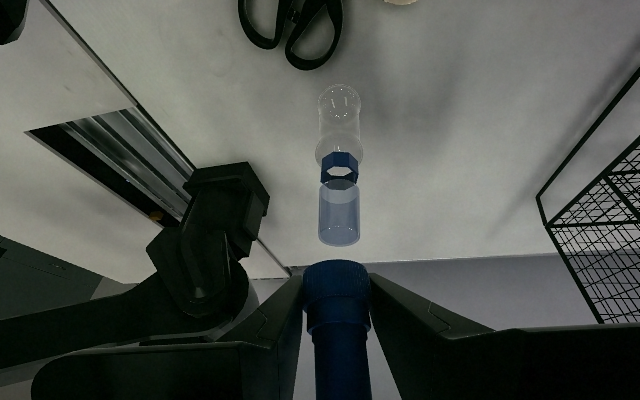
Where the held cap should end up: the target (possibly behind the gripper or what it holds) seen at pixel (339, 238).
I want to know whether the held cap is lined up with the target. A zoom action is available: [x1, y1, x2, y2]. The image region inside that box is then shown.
[170, 110, 460, 400]
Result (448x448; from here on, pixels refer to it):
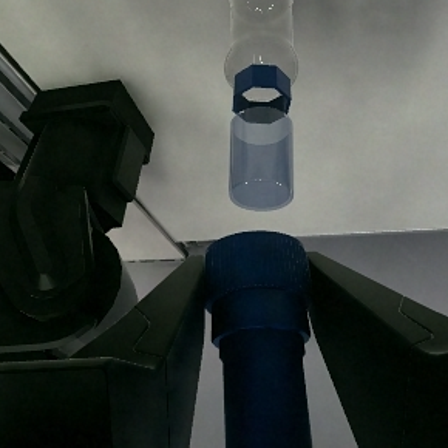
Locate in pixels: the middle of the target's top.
(261, 197)
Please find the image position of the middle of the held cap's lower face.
(254, 254)
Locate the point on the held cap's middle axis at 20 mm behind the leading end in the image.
(260, 332)
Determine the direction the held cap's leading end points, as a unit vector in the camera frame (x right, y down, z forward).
[-0.03, -0.74, 0.67]
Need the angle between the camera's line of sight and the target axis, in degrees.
62
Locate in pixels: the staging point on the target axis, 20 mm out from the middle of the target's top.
(261, 260)
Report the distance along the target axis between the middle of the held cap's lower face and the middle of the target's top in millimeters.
19 mm
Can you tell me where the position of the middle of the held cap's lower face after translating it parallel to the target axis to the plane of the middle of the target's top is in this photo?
(255, 192)
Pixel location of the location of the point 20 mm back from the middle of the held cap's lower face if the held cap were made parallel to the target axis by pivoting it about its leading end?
(253, 334)
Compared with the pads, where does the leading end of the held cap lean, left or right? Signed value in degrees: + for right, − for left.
1
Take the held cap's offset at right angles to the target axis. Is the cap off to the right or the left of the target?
It's off to the left.
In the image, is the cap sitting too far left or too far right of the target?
Left
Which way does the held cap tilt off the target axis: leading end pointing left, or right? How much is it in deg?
5 degrees left
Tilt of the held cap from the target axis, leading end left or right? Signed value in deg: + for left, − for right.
5
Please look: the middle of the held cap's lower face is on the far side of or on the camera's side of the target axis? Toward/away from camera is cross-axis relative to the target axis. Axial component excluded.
camera's side
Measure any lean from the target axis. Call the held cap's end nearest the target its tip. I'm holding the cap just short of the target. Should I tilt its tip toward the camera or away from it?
Toward the camera.
